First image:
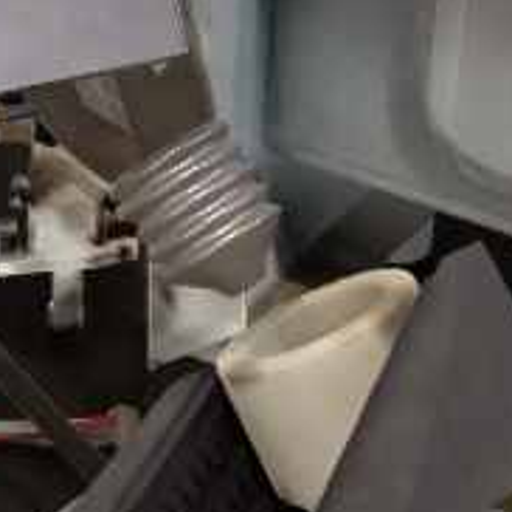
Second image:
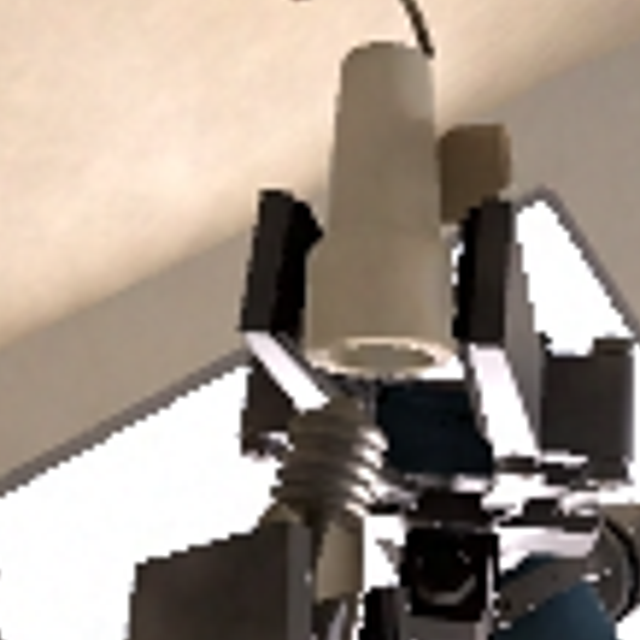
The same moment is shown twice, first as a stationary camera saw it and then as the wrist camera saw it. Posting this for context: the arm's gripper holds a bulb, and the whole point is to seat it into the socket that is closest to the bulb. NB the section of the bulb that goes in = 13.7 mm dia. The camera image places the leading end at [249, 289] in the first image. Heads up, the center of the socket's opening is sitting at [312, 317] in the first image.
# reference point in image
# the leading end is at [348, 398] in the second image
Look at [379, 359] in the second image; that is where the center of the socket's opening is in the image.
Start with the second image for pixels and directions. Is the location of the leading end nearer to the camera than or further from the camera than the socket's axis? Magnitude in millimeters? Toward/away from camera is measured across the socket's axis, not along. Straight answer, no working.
Further, 1.6 mm
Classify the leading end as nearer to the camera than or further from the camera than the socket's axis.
Further
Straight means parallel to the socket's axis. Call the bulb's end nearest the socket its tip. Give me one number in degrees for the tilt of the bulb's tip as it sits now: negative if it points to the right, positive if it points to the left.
-12°
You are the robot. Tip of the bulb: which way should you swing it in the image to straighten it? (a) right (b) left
b
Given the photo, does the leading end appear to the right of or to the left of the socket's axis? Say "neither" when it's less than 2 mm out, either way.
Left
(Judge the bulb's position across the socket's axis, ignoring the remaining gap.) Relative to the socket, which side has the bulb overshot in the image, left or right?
Left
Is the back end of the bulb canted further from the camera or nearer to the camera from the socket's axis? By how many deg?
Nearer, 7°
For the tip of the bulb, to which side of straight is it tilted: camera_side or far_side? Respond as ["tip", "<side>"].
["tip", "far_side"]
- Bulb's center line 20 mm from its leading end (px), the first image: [140, 115]
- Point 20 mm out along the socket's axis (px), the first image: [227, 134]
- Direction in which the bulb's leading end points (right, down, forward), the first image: [0.53, 0.85, 0.06]
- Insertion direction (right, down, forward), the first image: [0.40, 0.88, 0.27]
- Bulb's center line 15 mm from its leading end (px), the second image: [319, 504]
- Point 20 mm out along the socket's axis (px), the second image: [375, 508]
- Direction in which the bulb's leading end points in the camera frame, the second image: [0.21, -0.85, 0.49]
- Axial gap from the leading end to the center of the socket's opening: 5.1 mm
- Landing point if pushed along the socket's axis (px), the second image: [349, 361]
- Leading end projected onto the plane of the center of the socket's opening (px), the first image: [271, 335]
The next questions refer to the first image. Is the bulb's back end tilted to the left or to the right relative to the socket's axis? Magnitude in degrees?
Left, 7°
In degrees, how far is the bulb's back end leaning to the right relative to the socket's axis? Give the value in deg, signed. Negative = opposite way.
-7
